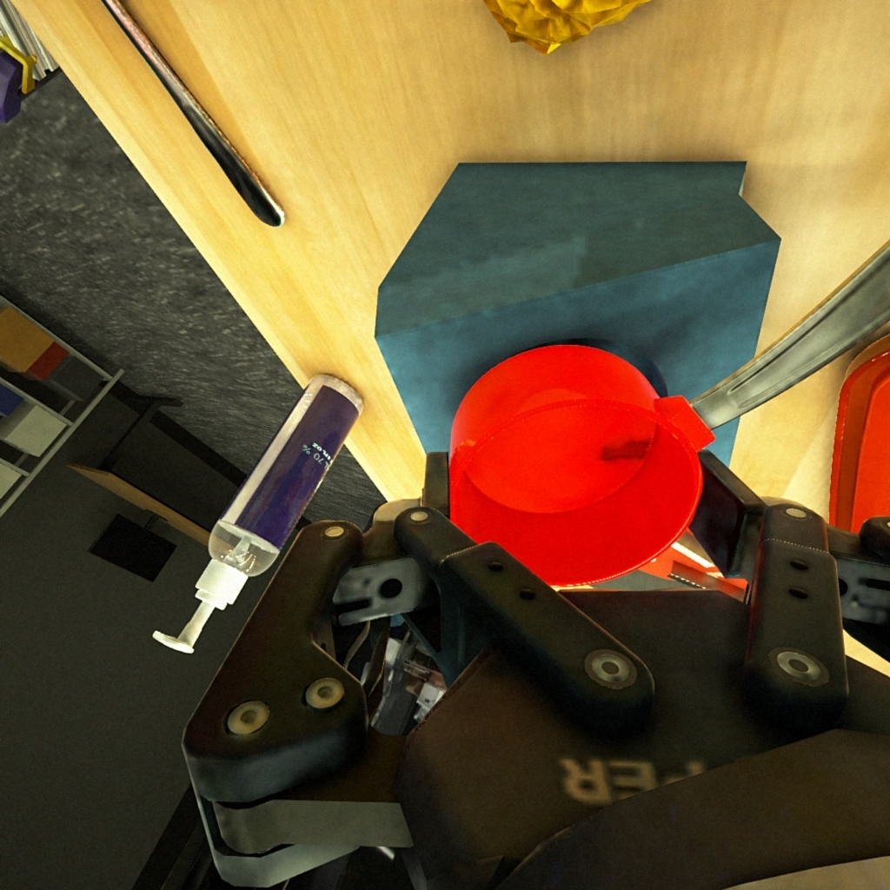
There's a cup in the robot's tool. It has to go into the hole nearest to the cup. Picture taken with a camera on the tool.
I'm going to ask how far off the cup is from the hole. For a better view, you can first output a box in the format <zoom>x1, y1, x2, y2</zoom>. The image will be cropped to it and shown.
<zoom>390, 220, 870, 700</zoom>
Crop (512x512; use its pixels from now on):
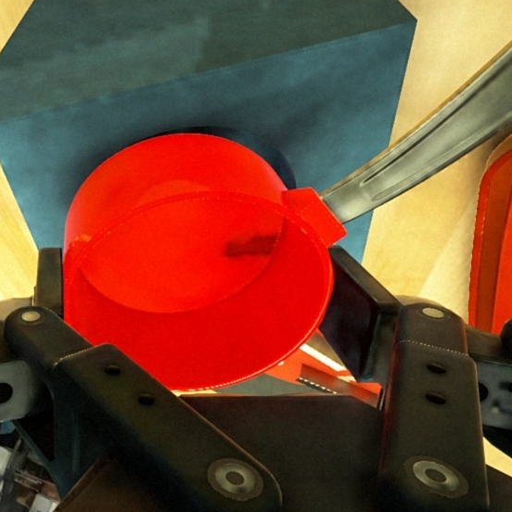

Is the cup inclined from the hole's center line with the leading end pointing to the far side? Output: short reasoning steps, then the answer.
Leading end at [174, 231]
30 mm back along its center line: [189, 293]
If it were straight, that would be at [192, 307]
The difference has a component of 12.6 px to the near side
At about 2.0 px/mm, that's 12.6 / 2.0 = 6.3 mm
Its rear end leans asin(6.3 / 30) = 12° that way, so its leading end points to the far side
So: yes

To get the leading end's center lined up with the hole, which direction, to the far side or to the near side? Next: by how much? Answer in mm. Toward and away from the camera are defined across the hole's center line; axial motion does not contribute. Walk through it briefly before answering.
Leading end at [174, 231], hole at [181, 216]
Gap along the axis ≈ 9.2 mm
Pushed straight in, it lands at [169, 211]
Its miss has a component of 8.4 px to the near side
Scale that way ≈ 2.02 px/mm
Offset = 8.4 / 2.02 = 4.2 mm
So: far side, 4.2 mm

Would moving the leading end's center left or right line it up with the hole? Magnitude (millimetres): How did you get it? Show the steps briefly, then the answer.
Leading end at [174, 231], hole at [181, 216]
Gap along the axis ≈ 9.2 mm
Pushed straight in, it lands at [169, 211]
Its miss has a component of 10.8 px left
Scale that way ≈ 3.03 px/mm
Offset = 10.8 / 3.03 = 3.6 mm
So: right, 3.6 mm
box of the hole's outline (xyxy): [71, 126, 296, 284]
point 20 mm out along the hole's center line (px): [193, 262]
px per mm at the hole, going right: 3.0
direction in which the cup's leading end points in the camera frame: [0.02, -0.59, 0.81]
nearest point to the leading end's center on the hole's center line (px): [187, 236]
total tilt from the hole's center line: 12°
